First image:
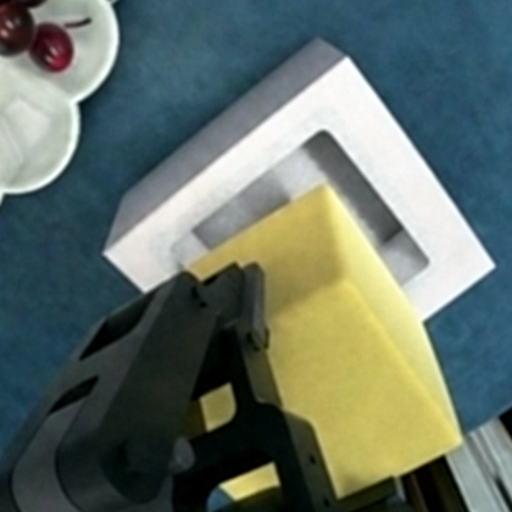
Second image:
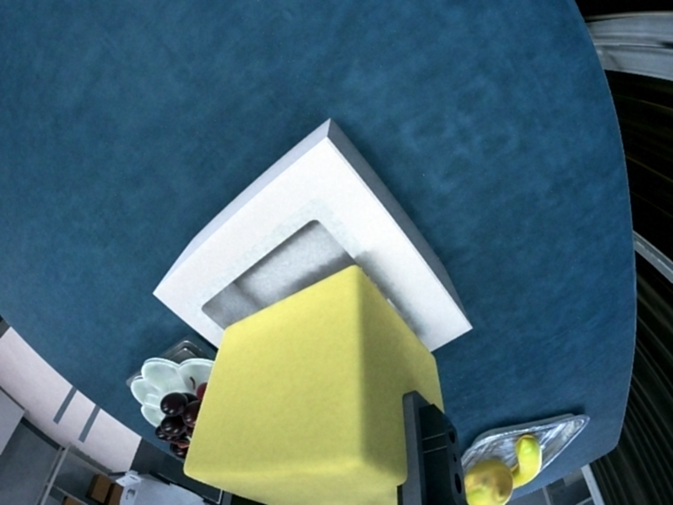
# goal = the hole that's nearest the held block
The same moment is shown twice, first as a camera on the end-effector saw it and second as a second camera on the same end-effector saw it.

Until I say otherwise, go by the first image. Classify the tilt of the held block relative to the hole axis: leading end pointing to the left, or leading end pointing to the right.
Right
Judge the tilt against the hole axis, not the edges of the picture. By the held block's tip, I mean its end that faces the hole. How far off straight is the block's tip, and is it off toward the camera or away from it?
4.0°, away from the camera
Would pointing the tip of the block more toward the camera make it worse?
No
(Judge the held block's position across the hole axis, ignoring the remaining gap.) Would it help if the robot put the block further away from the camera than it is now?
No
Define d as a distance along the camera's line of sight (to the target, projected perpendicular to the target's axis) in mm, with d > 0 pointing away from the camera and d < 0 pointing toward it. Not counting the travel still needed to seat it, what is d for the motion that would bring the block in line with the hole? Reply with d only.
-11.0
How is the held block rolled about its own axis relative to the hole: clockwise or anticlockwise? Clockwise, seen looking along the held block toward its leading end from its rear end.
Clockwise
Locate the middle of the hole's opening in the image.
(305, 258)
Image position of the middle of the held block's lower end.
(296, 300)
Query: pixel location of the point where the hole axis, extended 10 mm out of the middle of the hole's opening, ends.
(309, 270)
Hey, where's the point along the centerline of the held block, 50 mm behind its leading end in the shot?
(297, 384)
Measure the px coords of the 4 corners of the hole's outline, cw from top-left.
(165, 249), (324, 124), (432, 263), (287, 366)
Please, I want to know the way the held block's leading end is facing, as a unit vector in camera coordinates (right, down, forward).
[0.03, -0.31, 0.95]
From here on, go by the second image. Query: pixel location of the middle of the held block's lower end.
(332, 344)
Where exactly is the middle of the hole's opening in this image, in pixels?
(305, 321)
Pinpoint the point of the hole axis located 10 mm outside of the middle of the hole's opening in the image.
(304, 336)
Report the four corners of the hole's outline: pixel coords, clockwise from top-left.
(197, 308), (315, 216), (416, 329), (301, 388)
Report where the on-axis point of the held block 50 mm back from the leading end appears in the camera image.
(325, 451)
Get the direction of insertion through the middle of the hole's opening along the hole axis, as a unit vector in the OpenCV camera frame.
[0.01, -0.50, 0.87]
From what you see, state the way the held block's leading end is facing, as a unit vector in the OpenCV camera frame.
[0.04, -0.61, 0.79]
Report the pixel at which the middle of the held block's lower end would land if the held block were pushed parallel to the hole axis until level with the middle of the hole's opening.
(332, 328)
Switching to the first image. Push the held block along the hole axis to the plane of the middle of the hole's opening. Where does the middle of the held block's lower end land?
(293, 286)
